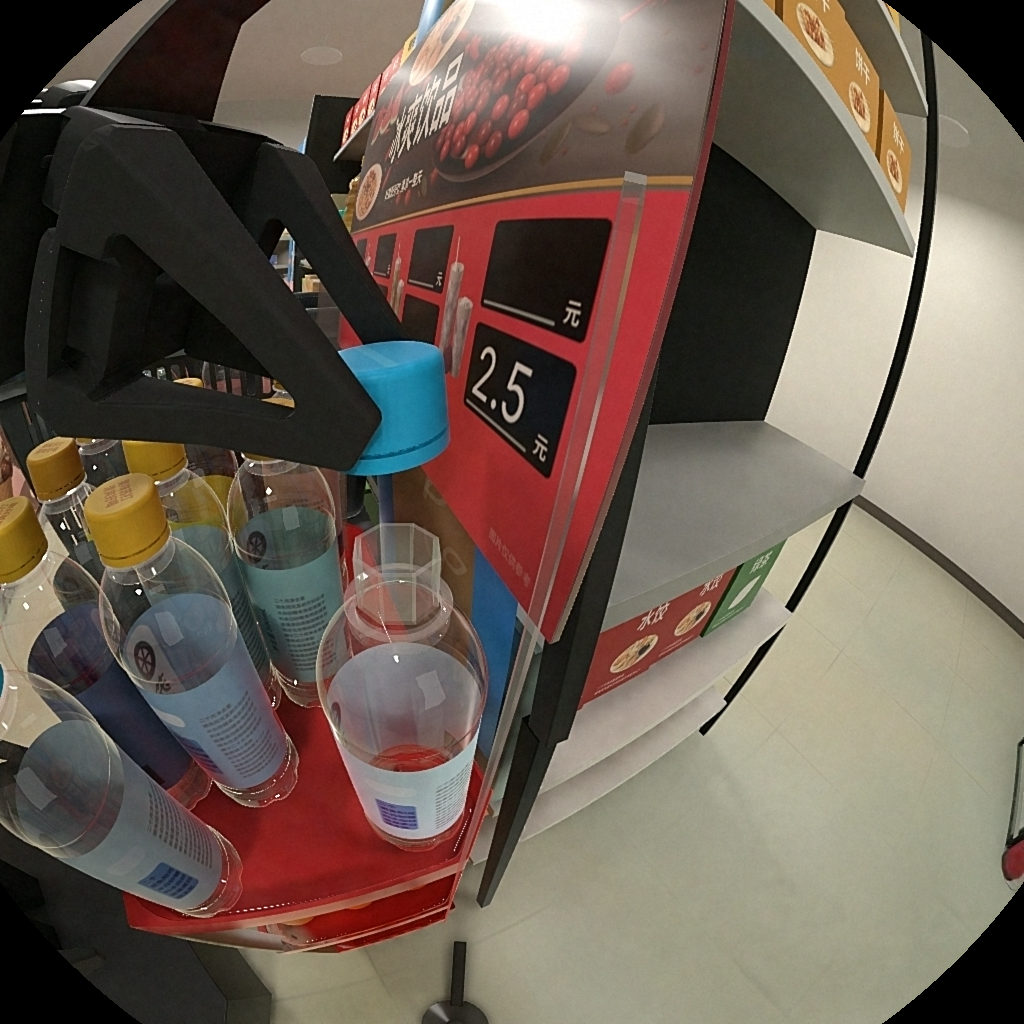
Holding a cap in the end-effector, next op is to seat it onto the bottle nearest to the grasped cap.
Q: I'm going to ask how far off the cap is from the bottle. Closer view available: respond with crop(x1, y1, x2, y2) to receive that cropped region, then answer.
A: crop(240, 340, 610, 710)
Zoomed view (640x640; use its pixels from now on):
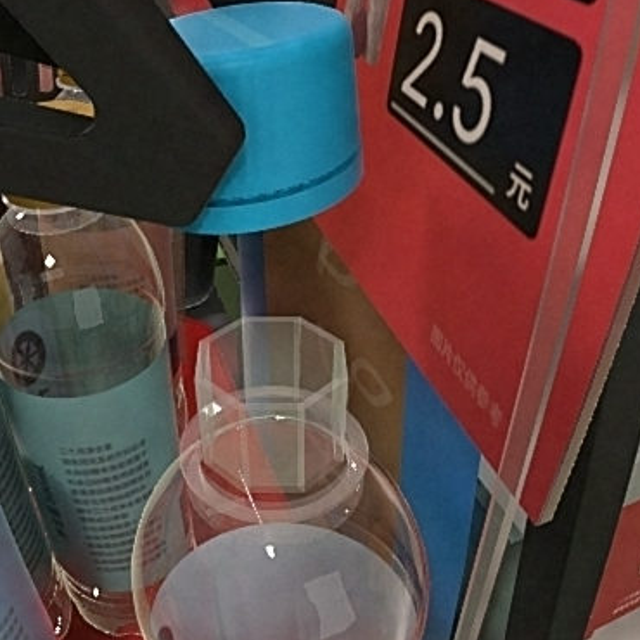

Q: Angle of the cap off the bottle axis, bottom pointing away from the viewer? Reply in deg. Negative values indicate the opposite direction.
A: 1

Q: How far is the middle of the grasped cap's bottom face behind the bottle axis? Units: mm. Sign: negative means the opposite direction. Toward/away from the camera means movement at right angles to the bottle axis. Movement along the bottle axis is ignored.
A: 1.4

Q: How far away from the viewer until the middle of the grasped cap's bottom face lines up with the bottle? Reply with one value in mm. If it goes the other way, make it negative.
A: -1.4

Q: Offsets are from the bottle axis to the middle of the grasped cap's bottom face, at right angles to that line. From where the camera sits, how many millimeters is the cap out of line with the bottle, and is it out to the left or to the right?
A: 2.7 mm, to the left

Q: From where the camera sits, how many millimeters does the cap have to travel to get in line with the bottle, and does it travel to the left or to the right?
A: 2.7 mm, to the right

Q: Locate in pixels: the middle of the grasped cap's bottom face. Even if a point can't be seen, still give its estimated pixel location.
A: (252, 177)

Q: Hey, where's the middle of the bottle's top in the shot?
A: (271, 359)

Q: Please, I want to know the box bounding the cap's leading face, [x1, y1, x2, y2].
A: [143, 134, 363, 234]

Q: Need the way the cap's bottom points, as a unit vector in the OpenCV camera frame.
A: [0.00, 0.82, 0.57]

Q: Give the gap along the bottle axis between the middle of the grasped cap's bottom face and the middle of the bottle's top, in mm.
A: 29.1 mm

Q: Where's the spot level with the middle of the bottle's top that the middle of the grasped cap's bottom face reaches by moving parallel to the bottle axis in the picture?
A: (253, 354)

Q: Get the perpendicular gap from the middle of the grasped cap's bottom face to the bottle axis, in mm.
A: 3.0 mm
